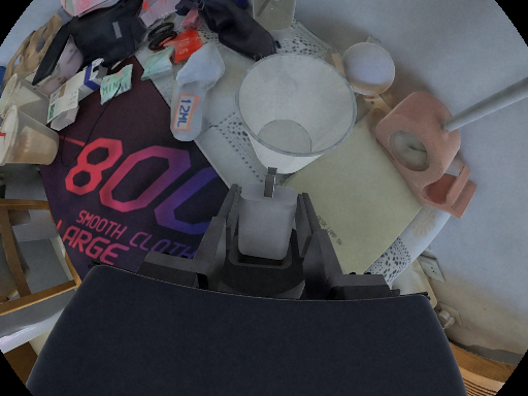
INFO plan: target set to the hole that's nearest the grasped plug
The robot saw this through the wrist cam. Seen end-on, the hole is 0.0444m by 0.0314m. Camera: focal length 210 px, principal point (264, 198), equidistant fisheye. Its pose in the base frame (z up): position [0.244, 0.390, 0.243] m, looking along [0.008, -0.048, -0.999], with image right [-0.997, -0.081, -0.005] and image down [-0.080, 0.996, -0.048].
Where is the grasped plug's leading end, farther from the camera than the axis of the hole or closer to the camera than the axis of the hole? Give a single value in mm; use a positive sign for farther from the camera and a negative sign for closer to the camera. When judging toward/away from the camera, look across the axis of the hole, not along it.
1.8
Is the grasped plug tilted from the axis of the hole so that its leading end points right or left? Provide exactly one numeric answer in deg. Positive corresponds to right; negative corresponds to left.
-1
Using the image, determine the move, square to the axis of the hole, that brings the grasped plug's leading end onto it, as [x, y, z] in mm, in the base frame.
[1.8, 1.0, 1.5]
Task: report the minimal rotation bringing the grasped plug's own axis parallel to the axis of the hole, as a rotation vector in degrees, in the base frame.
[-1, 1, 1]
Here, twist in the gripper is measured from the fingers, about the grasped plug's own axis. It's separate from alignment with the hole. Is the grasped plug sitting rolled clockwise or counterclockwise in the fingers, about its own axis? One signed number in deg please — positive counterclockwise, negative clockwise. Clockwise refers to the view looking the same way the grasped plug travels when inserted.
-6
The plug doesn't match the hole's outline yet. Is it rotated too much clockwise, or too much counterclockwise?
It's rotated too much clockwise.
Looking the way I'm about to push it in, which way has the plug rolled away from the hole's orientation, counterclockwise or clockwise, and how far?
Clockwise, 5°.
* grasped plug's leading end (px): (263, 247)
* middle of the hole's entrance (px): (260, 250)
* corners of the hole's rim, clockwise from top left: (237, 235), (286, 239), (287, 266), (232, 262)
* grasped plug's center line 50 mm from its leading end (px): (269, 197)
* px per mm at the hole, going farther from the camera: 0.8
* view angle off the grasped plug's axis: 45°
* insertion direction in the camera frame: [-0.06, 0.84, 0.53]
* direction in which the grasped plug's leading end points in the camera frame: [-0.08, 0.85, 0.52]
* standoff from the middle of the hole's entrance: 2.2 mm
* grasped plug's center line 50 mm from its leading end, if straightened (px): (267, 197)
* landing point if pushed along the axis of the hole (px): (263, 249)
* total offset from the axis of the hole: 2.5 mm
